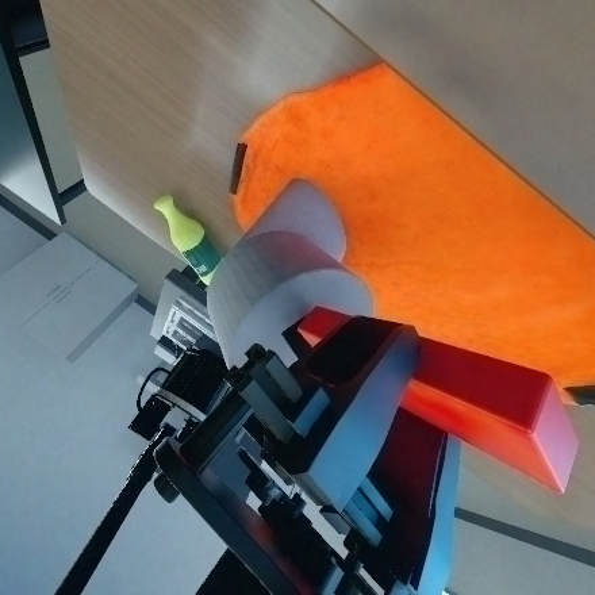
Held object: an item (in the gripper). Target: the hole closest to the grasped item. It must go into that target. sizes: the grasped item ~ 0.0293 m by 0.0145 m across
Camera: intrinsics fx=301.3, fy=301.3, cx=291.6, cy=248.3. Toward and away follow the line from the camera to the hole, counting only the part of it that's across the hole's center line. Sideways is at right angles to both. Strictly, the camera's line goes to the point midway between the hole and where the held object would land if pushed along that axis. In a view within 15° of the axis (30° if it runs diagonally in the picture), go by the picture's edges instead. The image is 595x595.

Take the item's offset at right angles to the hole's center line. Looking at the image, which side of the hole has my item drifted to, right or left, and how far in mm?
Right, 6.7 mm

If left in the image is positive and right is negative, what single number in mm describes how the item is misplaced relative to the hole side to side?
-6.7 mm

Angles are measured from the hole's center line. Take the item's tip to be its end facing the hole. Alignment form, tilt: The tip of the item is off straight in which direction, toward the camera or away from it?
The tip is off straight by 14° away from the camera.

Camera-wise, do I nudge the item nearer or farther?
farther

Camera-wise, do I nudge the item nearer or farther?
farther

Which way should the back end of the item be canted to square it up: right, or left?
It should be canted left.

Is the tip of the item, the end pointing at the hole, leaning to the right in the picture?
No

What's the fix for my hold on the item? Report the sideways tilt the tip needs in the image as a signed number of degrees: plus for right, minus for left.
18°

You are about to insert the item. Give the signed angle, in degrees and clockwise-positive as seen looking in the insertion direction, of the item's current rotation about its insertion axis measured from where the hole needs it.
-5°

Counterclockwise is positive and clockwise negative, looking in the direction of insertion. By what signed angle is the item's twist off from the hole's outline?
+5°

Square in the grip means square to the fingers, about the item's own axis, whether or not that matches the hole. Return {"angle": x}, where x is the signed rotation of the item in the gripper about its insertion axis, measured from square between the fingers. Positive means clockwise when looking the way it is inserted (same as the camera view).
{"angle": -5}
